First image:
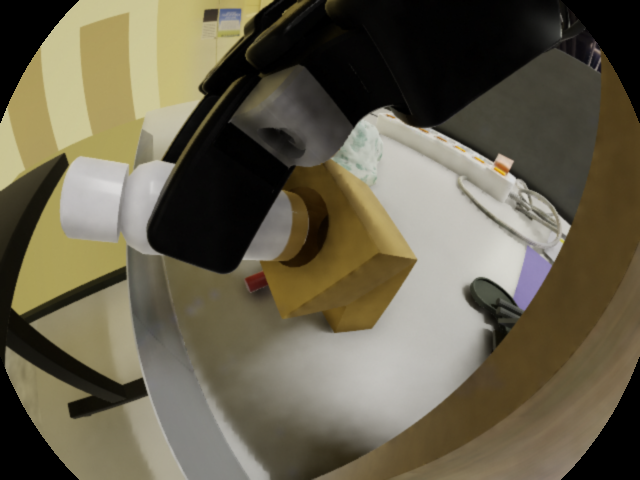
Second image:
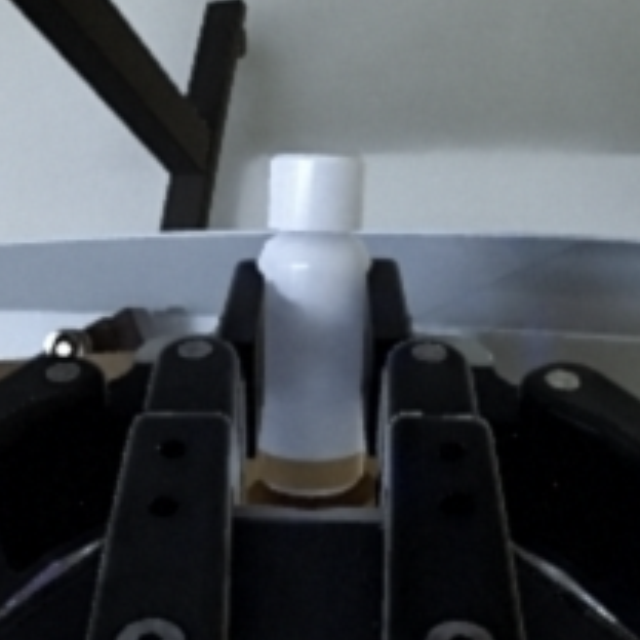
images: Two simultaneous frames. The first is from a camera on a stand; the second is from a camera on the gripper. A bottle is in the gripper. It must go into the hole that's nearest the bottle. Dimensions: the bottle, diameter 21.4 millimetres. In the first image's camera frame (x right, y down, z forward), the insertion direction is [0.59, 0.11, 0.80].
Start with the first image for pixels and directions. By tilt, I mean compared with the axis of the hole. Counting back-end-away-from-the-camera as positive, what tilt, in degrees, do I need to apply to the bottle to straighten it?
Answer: -7 degrees
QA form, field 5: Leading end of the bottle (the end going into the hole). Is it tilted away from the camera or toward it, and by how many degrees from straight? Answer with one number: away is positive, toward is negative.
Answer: -7°
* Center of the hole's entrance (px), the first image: (294, 226)
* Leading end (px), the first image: (289, 227)
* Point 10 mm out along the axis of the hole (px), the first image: (271, 220)
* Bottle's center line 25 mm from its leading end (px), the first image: (215, 216)
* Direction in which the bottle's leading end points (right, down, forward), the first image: [0.69, 0.08, 0.72]
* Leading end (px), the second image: (309, 478)
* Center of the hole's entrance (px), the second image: (311, 490)
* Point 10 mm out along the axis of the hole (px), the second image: (306, 444)
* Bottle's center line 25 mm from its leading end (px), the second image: (312, 356)
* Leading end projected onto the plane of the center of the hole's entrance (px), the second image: (310, 489)
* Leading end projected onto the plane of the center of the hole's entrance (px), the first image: (294, 228)
